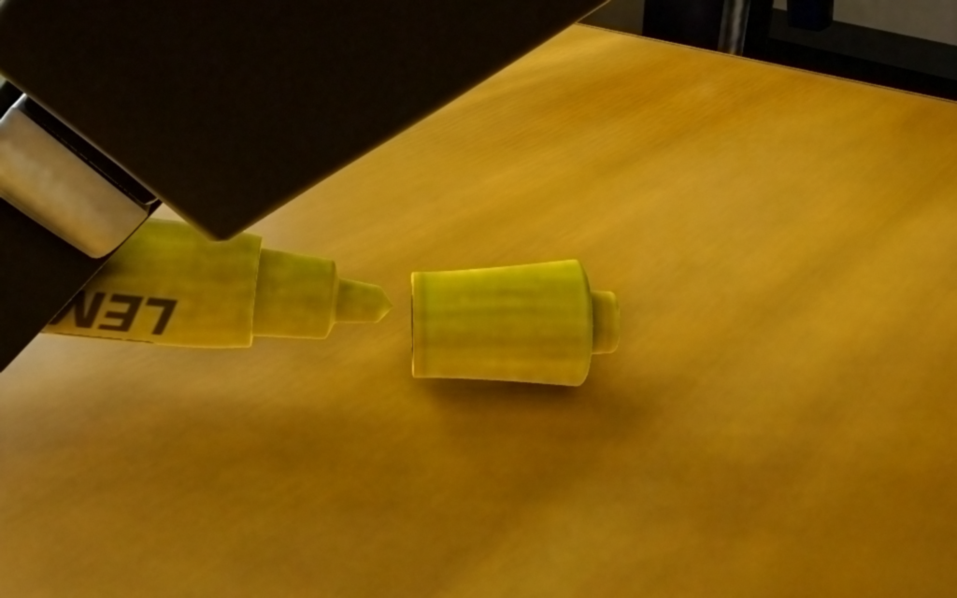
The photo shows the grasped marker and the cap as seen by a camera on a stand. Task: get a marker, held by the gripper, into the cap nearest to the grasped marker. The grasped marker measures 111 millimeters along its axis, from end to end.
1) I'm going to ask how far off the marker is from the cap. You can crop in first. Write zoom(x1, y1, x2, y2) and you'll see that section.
zoom(210, 130, 530, 450)
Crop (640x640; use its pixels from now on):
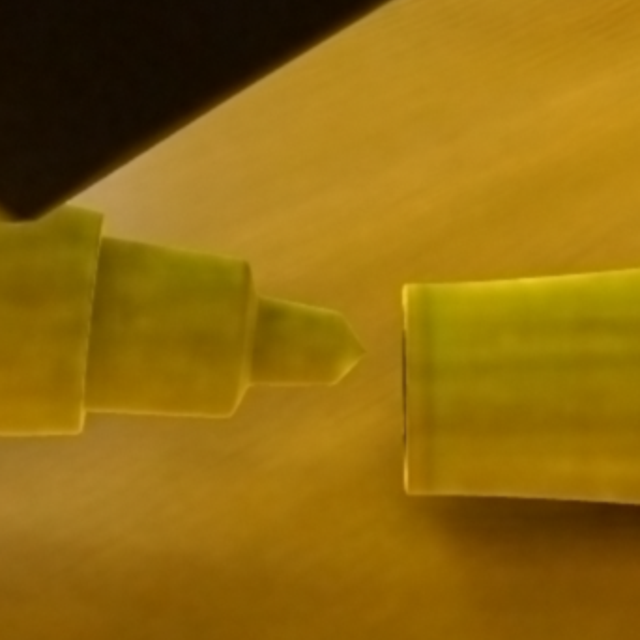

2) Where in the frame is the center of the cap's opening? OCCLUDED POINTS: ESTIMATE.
[404, 389]

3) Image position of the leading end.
[366, 352]

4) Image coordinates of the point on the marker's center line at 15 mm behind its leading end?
[153, 329]

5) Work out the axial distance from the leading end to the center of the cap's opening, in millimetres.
2.8 mm

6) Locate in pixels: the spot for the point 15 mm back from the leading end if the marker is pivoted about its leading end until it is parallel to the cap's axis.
[153, 353]

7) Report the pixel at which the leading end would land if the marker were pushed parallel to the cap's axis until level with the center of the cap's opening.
[405, 351]

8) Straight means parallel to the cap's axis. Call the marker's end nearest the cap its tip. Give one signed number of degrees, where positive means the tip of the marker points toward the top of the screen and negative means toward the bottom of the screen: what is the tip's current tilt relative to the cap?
-7

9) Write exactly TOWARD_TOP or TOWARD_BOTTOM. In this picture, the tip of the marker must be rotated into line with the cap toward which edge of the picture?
TOWARD_TOP

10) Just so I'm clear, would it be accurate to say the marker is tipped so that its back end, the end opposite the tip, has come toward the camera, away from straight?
Yes

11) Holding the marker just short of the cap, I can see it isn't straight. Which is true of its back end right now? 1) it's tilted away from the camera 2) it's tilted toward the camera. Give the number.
2

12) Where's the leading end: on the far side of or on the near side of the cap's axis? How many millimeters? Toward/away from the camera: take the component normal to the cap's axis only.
Hard to tell from this view: probably between 10.0 mm to the near side and 14.0 mm to the far side. I'd look again from closer, or from another side.
